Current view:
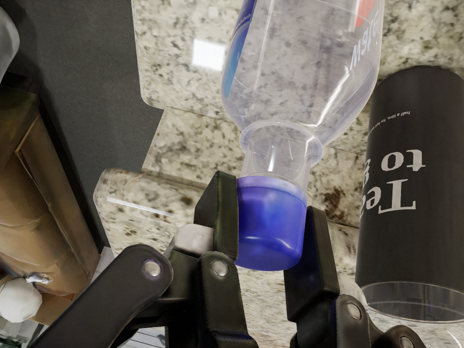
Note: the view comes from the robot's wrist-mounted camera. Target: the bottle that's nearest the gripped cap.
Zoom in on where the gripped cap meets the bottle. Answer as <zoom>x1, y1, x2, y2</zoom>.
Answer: <zoom>190, 110, 330, 250</zoom>
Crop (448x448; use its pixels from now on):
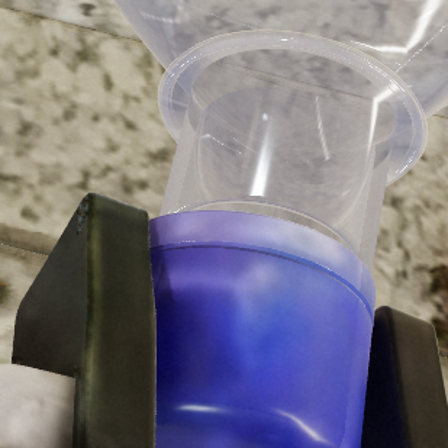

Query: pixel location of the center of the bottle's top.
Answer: (262, 254)

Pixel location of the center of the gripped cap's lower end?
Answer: (240, 279)

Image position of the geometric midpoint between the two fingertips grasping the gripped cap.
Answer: (220, 306)

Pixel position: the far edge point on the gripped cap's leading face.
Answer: (228, 337)

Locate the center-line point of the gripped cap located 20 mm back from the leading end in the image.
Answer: (217, 442)

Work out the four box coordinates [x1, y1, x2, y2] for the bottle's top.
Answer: [155, 194, 371, 309]

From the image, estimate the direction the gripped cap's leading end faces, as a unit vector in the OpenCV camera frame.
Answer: [0.16, -0.85, 0.51]

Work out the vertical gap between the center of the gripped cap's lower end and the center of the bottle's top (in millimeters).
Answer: 3.9 mm

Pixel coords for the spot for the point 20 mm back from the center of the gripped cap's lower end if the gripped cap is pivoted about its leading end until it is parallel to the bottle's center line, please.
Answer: (205, 440)

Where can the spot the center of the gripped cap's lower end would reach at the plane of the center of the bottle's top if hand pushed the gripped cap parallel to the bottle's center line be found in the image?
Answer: (246, 250)

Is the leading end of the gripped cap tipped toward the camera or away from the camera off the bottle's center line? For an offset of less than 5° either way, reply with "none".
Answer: none

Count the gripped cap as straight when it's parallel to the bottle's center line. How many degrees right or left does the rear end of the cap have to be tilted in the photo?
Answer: 4° left.

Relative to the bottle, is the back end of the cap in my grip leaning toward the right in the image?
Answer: Yes

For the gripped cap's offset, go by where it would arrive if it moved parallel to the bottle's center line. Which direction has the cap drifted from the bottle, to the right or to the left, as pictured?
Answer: It has drifted to the left.
